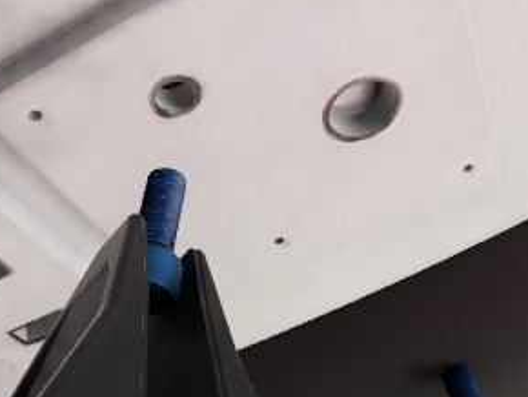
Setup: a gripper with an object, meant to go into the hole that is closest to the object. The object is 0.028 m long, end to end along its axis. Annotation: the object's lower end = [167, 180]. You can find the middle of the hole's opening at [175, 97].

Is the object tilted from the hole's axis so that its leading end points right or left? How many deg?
right, 19°
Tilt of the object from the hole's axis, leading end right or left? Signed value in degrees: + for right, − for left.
+19
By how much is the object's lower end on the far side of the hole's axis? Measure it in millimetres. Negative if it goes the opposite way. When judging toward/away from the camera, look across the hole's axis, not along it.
-1.5
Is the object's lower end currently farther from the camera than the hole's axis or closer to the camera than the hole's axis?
closer
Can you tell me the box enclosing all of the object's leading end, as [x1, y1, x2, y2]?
[147, 167, 187, 193]
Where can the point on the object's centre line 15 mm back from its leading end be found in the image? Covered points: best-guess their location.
[154, 240]
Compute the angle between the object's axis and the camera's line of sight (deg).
50°
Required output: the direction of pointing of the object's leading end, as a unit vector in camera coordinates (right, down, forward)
[0.18, -0.75, 0.63]
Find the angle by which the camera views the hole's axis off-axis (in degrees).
41°
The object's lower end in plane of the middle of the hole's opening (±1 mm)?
no
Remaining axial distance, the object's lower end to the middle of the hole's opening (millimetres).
26.4 mm
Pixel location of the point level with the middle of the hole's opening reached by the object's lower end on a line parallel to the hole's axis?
[149, 98]
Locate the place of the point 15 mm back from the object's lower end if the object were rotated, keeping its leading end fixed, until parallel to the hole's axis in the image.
[179, 237]
